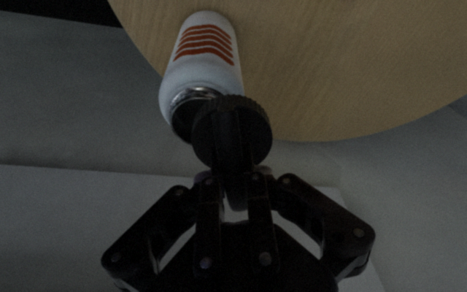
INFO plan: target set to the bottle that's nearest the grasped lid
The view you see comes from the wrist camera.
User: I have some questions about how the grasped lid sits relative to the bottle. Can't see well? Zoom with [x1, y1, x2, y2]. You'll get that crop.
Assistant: [110, 40, 340, 270]
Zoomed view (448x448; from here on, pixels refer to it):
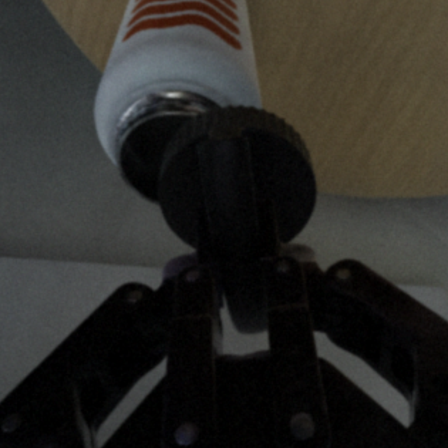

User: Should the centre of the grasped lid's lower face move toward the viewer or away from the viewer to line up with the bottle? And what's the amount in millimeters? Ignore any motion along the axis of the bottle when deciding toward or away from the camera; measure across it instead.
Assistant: 6 mm away

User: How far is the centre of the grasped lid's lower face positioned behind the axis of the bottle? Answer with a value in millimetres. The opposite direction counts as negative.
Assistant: -6

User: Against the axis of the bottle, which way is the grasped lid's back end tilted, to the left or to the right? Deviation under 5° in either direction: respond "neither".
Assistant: neither

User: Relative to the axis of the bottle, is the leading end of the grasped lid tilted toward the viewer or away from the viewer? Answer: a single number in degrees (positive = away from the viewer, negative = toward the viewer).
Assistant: +6

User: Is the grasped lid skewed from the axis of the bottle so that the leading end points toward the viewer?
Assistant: No

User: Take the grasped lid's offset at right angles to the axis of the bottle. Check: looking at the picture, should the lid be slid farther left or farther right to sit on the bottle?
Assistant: Farther left

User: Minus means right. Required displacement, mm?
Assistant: 29 mm
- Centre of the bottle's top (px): (176, 164)
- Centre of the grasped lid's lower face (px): (236, 174)
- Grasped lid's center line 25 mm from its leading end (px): (238, 204)
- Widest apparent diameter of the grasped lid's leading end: 150 px
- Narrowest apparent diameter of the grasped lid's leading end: 129 px
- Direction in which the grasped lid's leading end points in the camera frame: [-0.03, -0.57, 0.82]
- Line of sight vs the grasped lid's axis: 31°
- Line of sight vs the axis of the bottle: 36°
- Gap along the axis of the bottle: 15 mm
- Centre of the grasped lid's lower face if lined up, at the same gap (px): (174, 183)
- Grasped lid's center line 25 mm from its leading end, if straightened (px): (239, 209)
